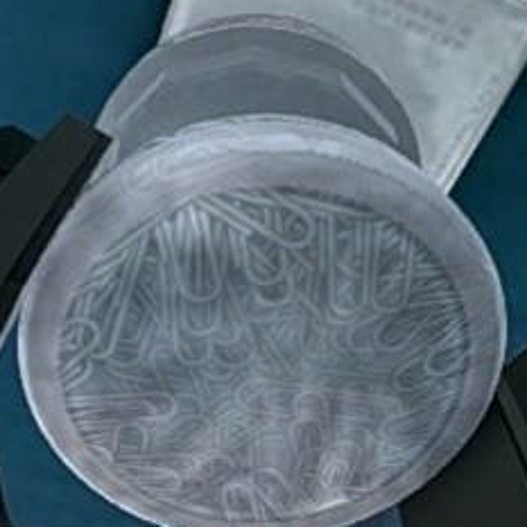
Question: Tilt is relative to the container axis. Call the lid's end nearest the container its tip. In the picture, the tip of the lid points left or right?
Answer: left

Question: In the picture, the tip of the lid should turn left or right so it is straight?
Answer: right

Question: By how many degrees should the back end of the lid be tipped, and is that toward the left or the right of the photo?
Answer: 4°, toward the left.

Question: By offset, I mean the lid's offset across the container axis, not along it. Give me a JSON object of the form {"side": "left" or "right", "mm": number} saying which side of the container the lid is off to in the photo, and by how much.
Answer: {"side": "right", "mm": 3}

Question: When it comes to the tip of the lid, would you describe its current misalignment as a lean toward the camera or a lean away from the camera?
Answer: Away

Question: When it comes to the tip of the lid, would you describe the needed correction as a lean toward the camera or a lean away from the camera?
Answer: Toward
